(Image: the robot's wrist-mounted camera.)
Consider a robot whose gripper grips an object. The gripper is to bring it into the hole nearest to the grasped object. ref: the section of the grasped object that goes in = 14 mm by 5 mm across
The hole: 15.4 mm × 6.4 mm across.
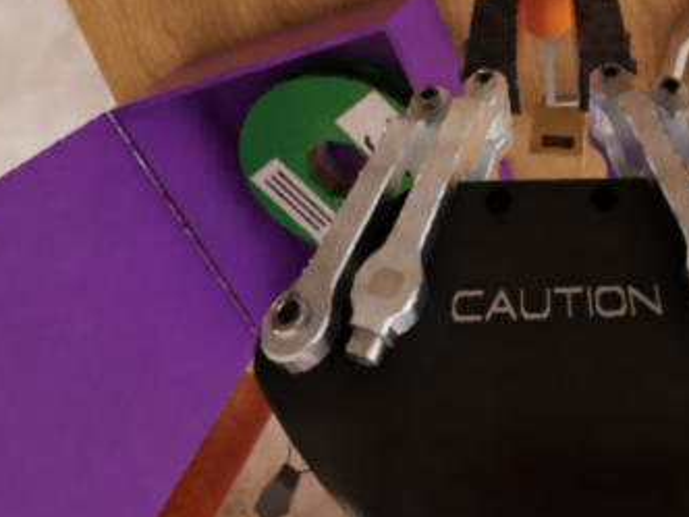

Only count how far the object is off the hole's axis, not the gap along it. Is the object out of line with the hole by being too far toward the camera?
No
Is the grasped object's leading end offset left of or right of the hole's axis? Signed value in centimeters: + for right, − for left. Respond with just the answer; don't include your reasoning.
0.3
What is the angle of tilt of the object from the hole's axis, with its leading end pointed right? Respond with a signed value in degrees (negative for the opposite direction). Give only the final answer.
-1
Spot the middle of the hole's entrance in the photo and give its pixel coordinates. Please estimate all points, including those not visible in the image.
(557, 141)
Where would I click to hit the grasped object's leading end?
(562, 101)
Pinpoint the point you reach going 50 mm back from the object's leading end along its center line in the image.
(560, 21)
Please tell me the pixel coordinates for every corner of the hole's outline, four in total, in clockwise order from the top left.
(541, 134), (574, 136), (573, 149), (540, 147)
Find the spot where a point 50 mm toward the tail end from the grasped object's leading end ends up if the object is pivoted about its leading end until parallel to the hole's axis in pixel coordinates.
(558, 17)
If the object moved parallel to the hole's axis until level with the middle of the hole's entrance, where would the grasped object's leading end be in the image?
(563, 136)
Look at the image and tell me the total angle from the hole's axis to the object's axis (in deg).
2 degrees
